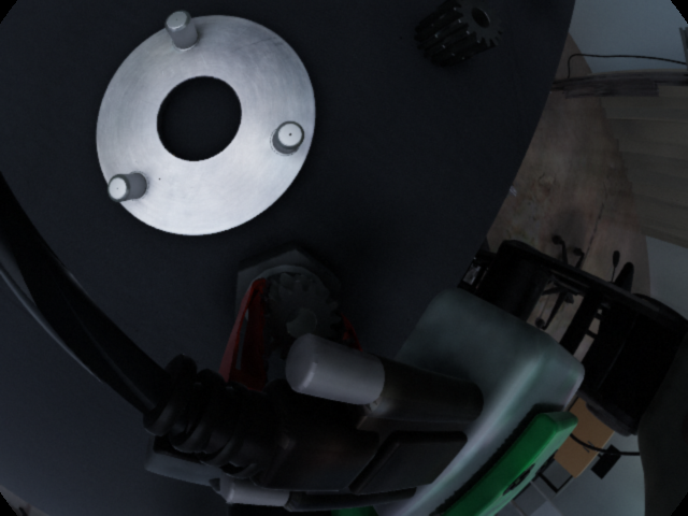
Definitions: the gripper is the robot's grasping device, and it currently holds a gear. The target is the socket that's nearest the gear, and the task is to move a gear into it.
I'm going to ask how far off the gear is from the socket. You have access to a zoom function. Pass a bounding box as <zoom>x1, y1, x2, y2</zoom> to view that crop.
<zoom>210, 250, 350, 390</zoom>
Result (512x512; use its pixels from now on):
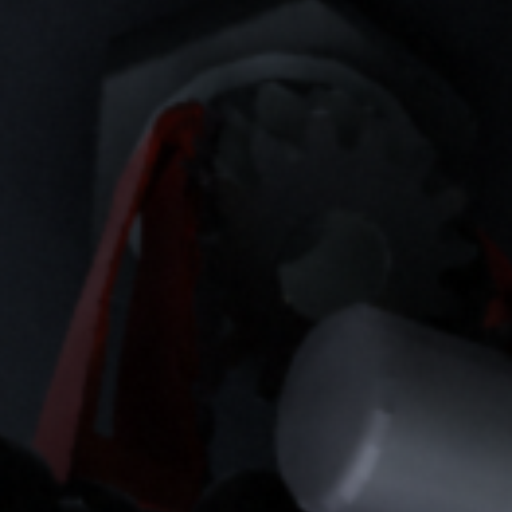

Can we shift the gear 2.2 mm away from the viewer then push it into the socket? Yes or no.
No. Tilt the gear's rear end 12° to the left and 8° away from the viewer, pivoting on its leading end. Then make that move, and push it straight in.
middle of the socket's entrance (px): [279, 204]
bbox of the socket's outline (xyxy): [148, 79, 408, 319]
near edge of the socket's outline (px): [249, 81]
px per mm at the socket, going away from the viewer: 5.5
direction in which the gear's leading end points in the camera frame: [-0.46, -0.10, 0.88]
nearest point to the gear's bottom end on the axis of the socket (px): [286, 229]
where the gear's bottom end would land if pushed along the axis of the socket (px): [274, 193]
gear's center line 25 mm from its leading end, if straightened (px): [302, 299]
